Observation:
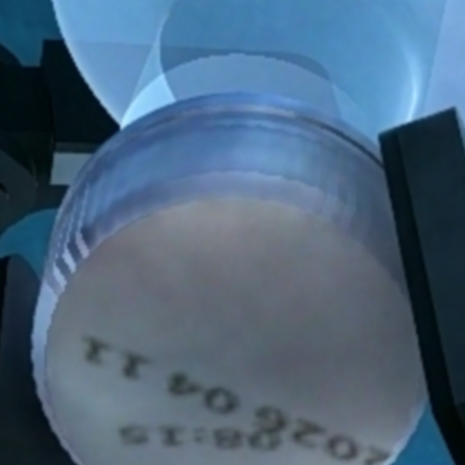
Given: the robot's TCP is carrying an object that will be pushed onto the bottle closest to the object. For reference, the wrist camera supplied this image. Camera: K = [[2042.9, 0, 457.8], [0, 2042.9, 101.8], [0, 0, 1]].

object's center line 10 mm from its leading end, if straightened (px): [217, 343]

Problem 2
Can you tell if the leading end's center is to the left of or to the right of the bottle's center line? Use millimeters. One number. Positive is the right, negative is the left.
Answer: 1.7

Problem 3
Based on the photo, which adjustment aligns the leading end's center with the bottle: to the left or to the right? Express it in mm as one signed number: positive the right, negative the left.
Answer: -1.7
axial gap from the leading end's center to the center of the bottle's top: 8.7 mm

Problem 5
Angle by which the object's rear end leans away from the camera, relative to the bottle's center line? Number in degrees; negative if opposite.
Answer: -15

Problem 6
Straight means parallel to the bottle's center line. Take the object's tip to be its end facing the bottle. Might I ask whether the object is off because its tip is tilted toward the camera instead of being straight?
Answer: No
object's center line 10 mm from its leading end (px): [236, 321]
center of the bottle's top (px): [253, 174]

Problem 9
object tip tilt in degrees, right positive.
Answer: -5

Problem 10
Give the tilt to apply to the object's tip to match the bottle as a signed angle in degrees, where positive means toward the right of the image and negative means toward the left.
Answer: +5°
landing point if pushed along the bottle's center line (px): [260, 211]

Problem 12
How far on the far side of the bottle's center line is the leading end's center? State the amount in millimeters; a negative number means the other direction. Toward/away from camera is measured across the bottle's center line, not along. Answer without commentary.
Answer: 3.7

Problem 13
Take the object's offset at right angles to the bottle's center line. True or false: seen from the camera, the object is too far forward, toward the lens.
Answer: False
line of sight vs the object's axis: 25°
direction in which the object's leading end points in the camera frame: [-0.06, -0.34, 0.94]
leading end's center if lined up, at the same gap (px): [233, 231]
